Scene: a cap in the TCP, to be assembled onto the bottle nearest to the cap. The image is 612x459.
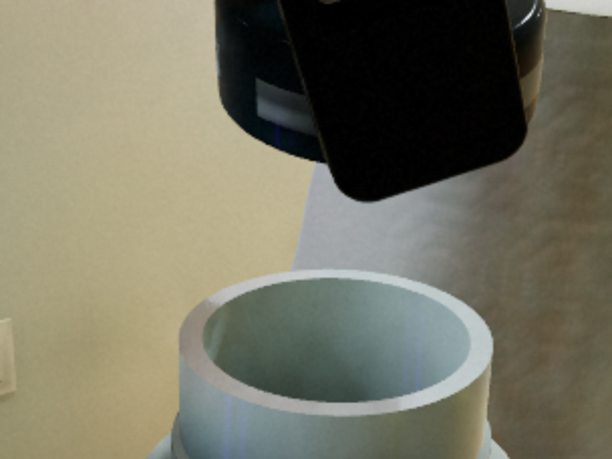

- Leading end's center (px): (380, 91)
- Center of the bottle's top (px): (338, 333)
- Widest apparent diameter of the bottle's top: 316 px
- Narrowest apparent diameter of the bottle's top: 148 px
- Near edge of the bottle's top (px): (332, 416)
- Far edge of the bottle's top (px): (343, 268)
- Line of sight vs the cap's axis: 63°
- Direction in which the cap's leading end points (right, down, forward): [-0.09, 0.83, 0.55]
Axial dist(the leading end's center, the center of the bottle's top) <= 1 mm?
No
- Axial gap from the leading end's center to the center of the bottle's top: 24.4 mm
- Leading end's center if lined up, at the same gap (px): (347, 135)
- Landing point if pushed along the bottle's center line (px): (370, 270)
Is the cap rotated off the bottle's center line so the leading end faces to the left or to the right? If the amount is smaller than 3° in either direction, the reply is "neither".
neither
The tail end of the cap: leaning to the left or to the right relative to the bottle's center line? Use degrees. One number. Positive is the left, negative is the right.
1
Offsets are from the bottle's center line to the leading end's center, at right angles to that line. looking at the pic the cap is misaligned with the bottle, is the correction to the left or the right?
to the left
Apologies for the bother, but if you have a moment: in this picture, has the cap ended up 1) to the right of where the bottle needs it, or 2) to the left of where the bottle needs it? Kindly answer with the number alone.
1
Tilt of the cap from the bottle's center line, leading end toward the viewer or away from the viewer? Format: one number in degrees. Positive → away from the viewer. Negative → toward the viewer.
11
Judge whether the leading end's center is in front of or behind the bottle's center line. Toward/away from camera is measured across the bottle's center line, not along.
Behind
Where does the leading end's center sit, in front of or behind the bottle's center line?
Behind
